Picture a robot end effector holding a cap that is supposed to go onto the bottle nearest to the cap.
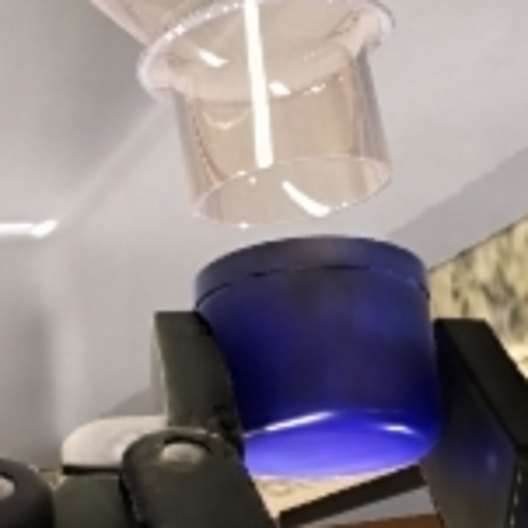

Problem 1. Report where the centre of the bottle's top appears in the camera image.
(291, 193)
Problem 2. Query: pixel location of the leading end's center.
(308, 281)
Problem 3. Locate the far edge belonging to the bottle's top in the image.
(297, 222)
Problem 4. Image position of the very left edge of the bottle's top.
(191, 213)
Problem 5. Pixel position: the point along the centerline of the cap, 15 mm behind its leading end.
(316, 390)
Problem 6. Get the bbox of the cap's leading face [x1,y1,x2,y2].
[191, 234, 426, 320]
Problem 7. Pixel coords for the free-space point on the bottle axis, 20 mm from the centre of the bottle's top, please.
(322, 349)
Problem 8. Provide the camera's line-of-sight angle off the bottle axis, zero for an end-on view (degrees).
72 degrees
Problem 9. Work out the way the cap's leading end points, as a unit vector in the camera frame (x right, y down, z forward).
[-0.01, -0.92, 0.40]
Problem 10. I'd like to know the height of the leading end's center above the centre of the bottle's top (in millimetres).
8.2 mm
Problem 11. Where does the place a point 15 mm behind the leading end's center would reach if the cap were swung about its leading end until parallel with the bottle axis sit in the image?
(329, 392)
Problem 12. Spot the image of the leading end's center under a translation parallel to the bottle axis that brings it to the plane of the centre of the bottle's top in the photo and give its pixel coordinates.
(296, 223)
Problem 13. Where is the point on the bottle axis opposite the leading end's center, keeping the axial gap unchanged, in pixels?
(303, 255)
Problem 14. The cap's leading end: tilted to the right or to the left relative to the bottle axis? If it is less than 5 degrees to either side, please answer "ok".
right
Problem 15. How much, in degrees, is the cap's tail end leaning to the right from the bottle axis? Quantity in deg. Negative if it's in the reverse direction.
-6
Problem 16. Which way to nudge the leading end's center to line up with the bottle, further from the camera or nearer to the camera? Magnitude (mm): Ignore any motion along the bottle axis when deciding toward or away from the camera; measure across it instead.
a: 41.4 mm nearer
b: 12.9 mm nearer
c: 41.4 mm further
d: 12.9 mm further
b
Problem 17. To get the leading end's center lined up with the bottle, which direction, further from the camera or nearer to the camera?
nearer
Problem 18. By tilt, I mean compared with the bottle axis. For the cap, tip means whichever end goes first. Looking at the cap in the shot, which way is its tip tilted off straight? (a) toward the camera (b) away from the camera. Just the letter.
b
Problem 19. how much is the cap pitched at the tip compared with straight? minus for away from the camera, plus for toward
-7°
